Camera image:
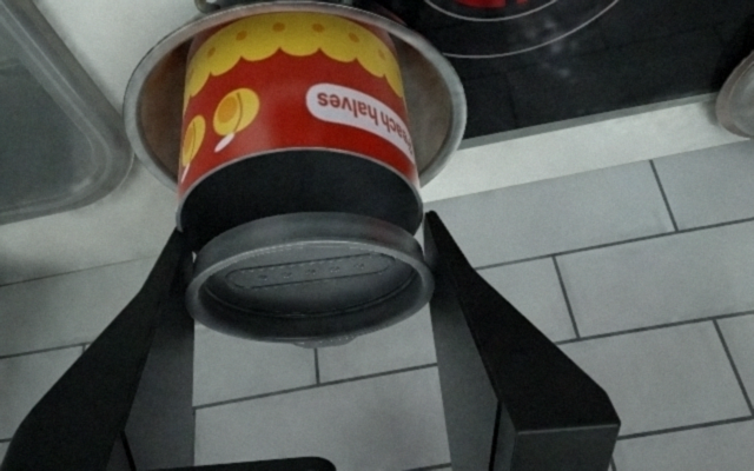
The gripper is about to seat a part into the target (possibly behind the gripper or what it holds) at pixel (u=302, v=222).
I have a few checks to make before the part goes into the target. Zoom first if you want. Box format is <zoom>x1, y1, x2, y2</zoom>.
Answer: <zoom>120, 0, 550, 430</zoom>
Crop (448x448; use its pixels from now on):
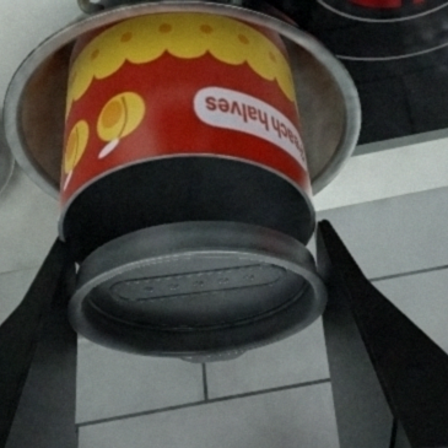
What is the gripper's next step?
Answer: Swing the part's rear end 4° to the near side, pivoting on its leading end. Shift the part 1.3 mm left and 8.3 mm to the near side. Then guide it straight in.
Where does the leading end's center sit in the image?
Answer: [198, 278]
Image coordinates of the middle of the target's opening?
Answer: [189, 231]
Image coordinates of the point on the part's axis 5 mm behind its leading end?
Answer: [199, 295]
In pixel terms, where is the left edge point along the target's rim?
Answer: [64, 239]
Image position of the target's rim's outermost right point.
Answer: [310, 223]
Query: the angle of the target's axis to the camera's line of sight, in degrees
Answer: 57°
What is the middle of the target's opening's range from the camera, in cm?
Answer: 18.9 cm
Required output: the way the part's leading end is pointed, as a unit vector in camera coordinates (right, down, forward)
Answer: [-0.10, -0.88, 0.47]
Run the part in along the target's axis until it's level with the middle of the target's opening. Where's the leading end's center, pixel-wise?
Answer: [196, 248]
